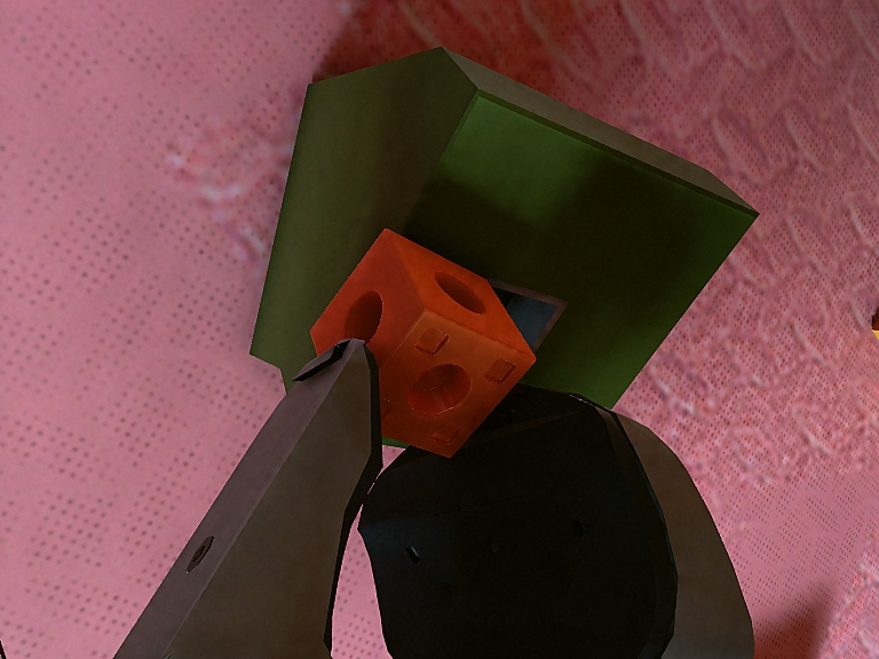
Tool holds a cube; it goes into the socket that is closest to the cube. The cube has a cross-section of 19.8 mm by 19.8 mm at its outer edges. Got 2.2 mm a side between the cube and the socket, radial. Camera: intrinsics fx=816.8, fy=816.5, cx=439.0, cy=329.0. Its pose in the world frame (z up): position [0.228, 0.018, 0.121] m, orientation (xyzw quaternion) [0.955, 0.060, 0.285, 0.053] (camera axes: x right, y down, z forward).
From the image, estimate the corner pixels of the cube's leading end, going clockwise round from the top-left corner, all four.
(384, 226), (487, 278), (412, 372), (308, 330)
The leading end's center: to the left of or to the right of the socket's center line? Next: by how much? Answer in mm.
left, 6.2 mm
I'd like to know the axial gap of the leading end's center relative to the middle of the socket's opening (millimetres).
2.2 mm
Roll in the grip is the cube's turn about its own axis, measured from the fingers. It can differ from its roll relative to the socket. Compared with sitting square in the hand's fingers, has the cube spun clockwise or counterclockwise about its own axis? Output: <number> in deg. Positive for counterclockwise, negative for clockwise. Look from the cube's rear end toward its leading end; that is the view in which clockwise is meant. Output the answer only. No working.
-10
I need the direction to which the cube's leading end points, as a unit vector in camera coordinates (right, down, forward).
[-0.30, -0.59, 0.75]
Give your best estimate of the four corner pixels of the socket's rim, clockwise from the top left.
(436, 269), (559, 306), (487, 412), (368, 388)
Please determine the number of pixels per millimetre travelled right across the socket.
6.1
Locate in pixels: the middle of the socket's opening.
(464, 347)
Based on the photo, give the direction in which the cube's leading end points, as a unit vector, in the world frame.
[0.11, 0.49, -0.86]
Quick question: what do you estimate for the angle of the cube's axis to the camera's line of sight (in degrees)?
39 degrees
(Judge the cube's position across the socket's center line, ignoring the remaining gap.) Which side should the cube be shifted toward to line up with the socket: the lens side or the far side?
the far side
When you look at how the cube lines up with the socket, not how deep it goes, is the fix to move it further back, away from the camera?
Yes
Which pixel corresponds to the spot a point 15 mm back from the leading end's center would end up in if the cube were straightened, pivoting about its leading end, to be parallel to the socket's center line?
(428, 368)
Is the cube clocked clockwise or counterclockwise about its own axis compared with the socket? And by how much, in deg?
clockwise, 9 degrees
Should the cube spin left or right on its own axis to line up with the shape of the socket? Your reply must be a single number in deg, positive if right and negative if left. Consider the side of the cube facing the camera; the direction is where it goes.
-9
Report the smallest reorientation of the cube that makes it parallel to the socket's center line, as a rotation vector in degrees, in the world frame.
[0, 0, 0]
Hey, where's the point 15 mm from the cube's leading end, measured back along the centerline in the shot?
(429, 367)
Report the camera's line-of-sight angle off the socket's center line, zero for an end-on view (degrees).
44 degrees
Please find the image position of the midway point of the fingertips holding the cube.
(403, 342)
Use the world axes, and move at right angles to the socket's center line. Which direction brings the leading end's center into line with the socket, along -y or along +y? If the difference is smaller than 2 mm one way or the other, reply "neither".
-y
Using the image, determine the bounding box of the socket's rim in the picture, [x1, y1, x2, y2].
[368, 269, 559, 412]
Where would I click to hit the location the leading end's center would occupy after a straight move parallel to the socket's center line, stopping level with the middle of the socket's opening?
(395, 296)
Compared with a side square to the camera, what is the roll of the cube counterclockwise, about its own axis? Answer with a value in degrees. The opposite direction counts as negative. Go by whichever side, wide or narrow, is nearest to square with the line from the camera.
34
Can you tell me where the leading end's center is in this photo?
(399, 304)
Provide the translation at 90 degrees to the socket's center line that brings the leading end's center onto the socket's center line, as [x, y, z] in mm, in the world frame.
[15.4, -7.0, -2.1]
